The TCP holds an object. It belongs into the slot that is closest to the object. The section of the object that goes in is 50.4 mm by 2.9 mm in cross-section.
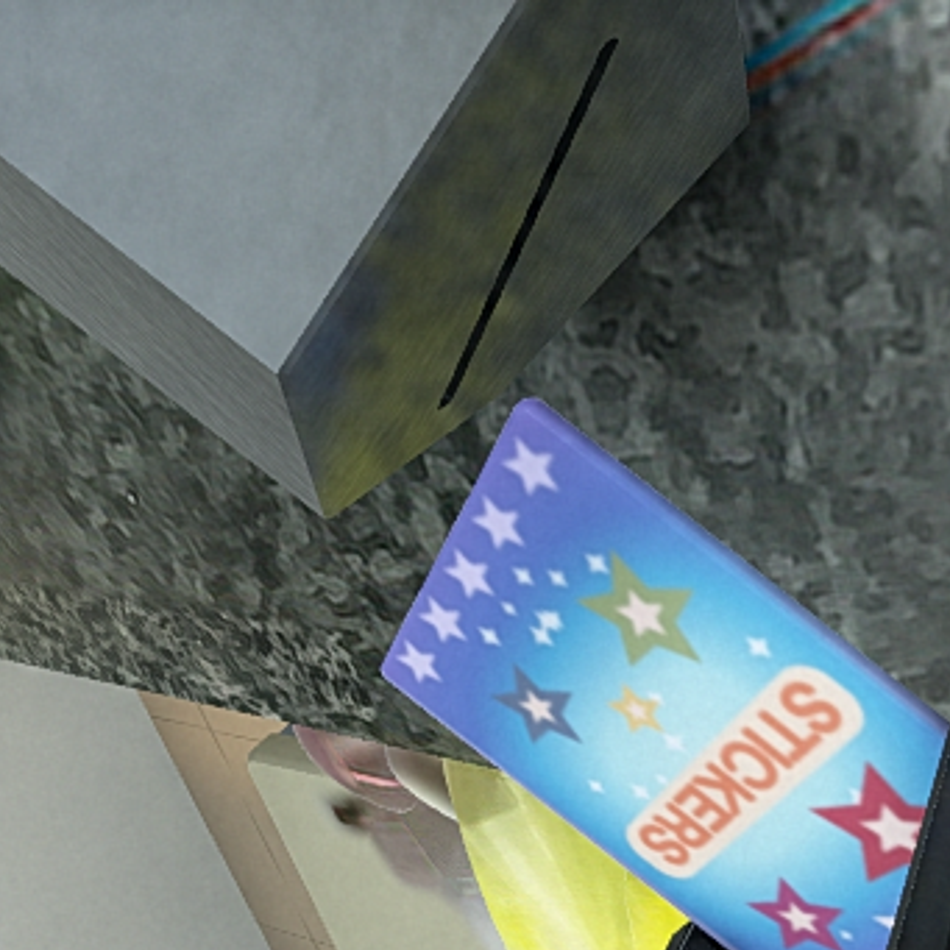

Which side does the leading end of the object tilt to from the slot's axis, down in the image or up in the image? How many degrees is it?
0°

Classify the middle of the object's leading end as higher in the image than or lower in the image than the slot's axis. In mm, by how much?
32.2 mm lower

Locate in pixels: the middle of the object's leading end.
[441, 547]

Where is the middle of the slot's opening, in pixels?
[515, 250]

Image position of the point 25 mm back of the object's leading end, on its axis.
[609, 680]

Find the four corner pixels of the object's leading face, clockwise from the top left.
[511, 405], [525, 395], [387, 655], [374, 666]

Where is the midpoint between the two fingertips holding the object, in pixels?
[898, 898]
